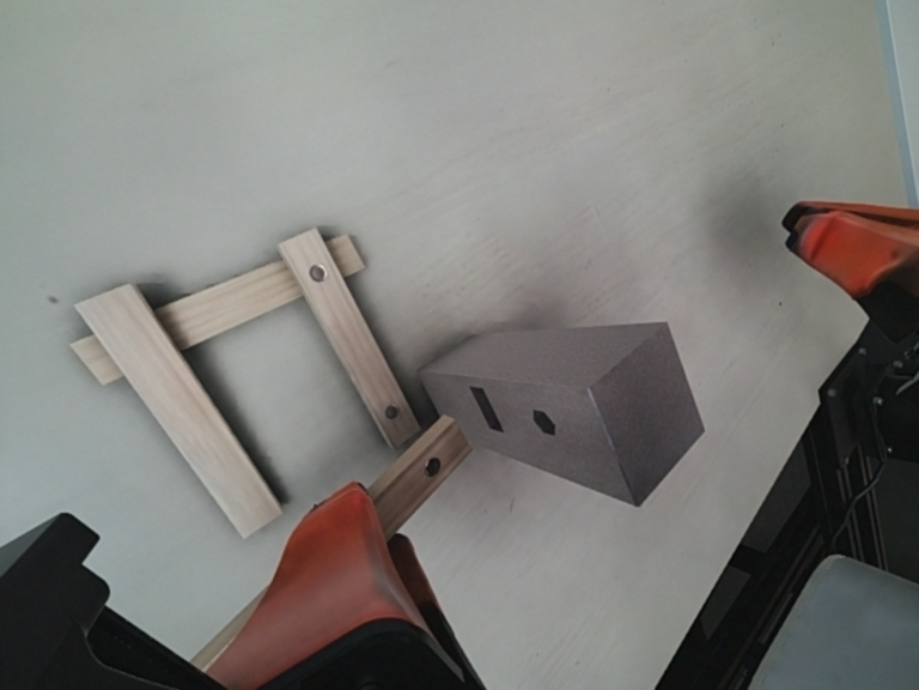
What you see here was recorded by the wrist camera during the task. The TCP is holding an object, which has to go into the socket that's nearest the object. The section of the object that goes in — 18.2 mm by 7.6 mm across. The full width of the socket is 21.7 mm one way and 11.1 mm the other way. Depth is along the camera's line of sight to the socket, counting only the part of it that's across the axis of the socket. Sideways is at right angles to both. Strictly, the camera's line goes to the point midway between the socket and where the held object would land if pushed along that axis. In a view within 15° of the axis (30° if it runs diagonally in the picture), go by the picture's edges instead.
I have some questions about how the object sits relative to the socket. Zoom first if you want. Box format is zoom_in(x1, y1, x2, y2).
zoom_in(290, 320, 540, 570)
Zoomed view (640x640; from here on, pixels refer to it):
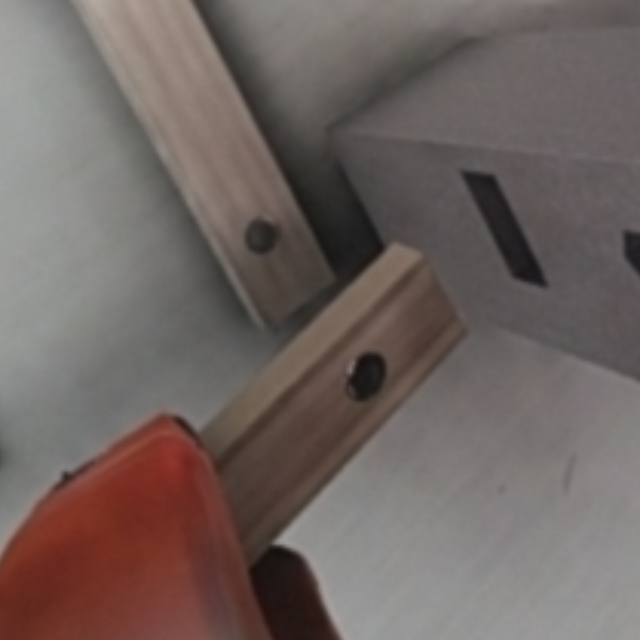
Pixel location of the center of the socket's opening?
(504, 228)
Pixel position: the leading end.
(432, 287)
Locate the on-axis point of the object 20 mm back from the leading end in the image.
(343, 378)
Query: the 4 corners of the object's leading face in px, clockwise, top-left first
(394, 240), (423, 252), (469, 333), (441, 319)
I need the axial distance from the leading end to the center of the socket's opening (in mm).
14.9
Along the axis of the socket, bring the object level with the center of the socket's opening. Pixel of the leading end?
(500, 235)
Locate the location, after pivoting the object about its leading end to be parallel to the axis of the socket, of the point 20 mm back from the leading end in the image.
(332, 363)
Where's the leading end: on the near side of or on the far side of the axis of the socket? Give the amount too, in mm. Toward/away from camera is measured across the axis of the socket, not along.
2.9 mm to the far side
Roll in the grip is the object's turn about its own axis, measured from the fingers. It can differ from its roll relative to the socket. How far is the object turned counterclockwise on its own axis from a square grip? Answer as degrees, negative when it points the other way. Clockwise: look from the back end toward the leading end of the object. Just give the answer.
-2
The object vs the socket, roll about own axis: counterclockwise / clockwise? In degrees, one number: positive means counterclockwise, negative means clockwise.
-11
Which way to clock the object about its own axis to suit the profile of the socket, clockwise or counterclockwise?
counterclockwise
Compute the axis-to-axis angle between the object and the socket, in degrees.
8
